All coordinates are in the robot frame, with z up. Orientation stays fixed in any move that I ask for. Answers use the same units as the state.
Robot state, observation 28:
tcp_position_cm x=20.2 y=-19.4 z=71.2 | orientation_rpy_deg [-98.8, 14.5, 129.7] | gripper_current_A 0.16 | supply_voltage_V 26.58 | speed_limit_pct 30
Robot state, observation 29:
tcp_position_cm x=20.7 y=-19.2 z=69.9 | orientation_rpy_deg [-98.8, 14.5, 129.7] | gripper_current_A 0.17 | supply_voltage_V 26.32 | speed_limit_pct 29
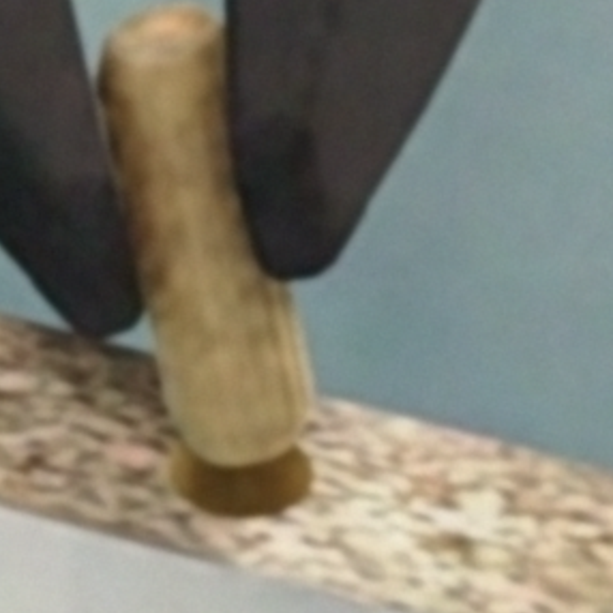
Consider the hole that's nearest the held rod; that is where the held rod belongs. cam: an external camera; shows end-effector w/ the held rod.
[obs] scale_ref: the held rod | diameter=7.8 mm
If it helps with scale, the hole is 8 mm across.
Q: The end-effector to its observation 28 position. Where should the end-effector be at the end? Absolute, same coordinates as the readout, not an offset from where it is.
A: x=20.2 y=-19.4 z=71.2
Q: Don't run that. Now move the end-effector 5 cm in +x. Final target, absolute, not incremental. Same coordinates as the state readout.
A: x=25.7 y=-19.2 z=69.9
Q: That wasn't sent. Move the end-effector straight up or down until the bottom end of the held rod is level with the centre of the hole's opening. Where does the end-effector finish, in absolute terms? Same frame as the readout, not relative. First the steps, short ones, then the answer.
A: Now at x=20.7 y=-19.2 z=69.9
Move by x=0.0 y=0.0 z=-0.4
x: 20.7 + 0.0 = 20.7
y: -19.2 + 0.0 = -19.2
z: 69.9 - 0.4 = 69.5
Answer: x=20.7 y=-19.2 z=69.5
